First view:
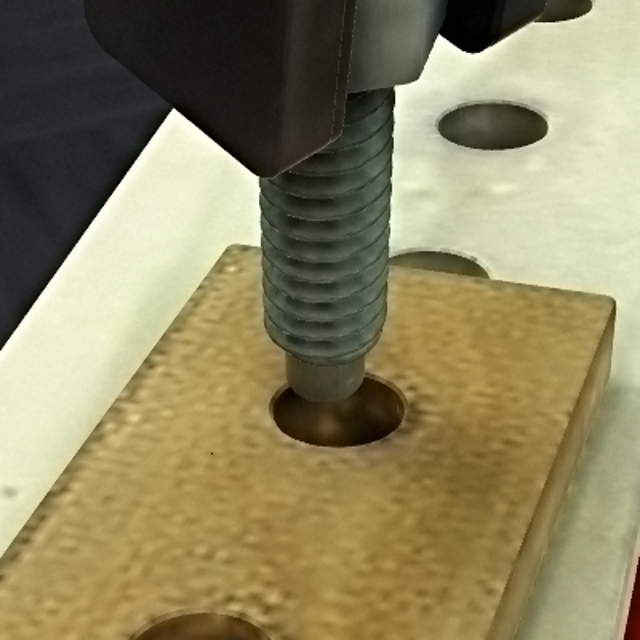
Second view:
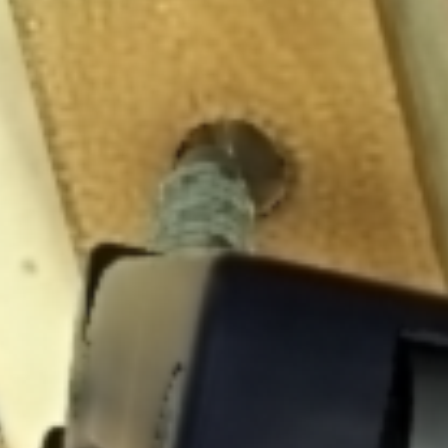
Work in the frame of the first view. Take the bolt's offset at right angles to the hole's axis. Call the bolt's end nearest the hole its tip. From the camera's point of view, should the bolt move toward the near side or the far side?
Toward the near side.

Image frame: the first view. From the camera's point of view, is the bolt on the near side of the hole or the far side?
The far side.

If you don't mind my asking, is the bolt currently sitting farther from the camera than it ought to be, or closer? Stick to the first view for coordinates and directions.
farther

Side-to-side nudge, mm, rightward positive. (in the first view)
1 mm

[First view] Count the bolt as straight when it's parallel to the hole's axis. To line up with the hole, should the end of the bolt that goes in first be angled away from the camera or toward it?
toward

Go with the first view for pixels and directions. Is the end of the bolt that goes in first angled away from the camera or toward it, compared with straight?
away
